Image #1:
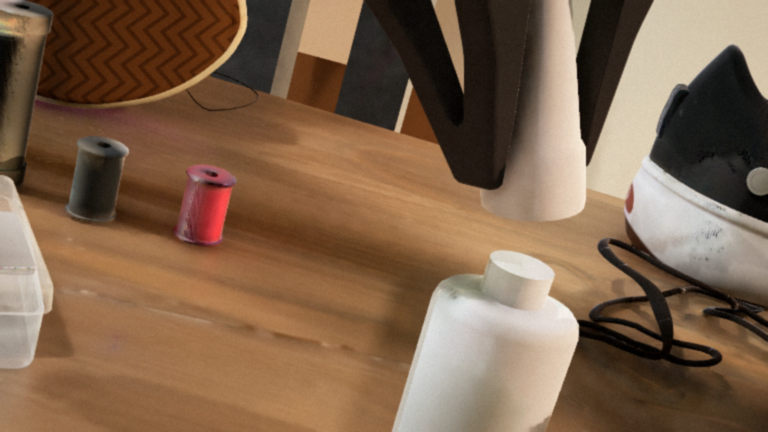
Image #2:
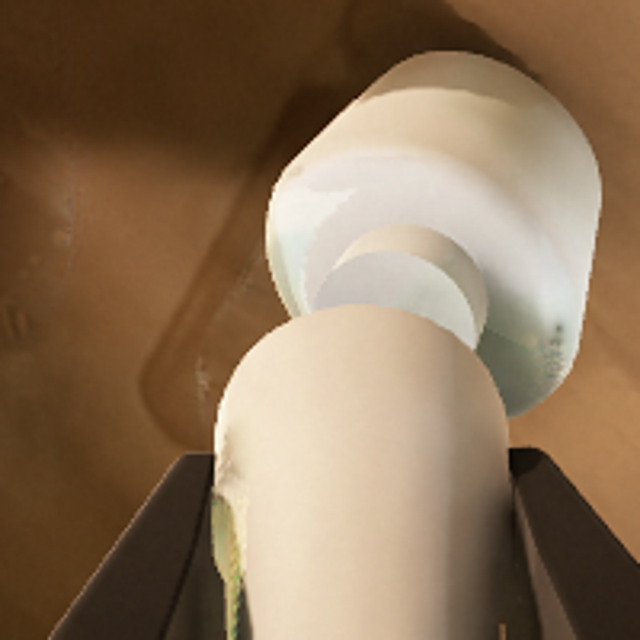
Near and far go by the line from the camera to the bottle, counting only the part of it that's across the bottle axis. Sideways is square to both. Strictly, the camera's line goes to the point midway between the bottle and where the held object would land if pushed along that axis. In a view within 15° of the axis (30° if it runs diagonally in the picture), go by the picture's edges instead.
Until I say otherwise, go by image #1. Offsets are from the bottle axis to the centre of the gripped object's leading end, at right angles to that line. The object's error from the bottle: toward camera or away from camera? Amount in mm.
Away from camera, 2 mm.

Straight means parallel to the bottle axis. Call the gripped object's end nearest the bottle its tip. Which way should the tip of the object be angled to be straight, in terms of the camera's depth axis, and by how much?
Toward the camera, 4°

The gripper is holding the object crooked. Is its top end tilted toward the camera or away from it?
toward

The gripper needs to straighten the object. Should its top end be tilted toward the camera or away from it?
away

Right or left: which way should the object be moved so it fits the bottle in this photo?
right

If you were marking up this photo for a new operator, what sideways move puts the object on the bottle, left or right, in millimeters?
Right, 2 mm

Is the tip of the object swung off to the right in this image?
Yes.
